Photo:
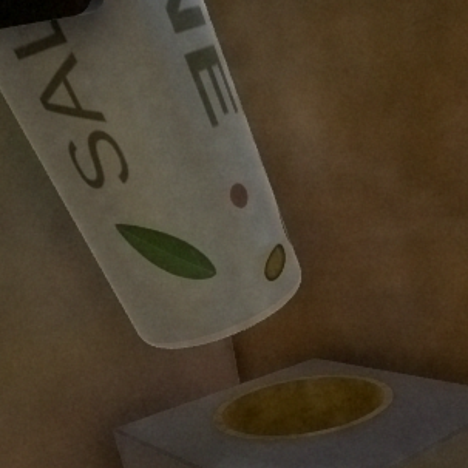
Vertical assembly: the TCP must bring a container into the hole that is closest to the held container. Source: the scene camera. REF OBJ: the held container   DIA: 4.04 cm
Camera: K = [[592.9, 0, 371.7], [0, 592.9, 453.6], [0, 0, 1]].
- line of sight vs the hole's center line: 71 degrees
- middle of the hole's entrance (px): [303, 402]
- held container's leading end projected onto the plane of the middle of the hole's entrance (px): [244, 406]
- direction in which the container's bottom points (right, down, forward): [0.27, 0.76, 0.60]
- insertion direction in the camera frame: [0.10, 0.90, 0.42]
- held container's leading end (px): [223, 306]
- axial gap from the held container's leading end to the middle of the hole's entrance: 25 mm
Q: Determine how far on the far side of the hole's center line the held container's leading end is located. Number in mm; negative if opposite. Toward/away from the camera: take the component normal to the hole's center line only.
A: 5
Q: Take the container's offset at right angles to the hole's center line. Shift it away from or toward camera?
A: Toward
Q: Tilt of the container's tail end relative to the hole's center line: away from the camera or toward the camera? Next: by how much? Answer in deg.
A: toward, 11 degrees
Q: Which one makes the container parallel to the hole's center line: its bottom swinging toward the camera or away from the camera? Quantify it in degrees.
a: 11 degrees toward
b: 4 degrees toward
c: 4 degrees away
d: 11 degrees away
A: a
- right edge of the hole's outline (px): [382, 389]
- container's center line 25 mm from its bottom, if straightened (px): [200, 192]
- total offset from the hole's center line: 16 mm
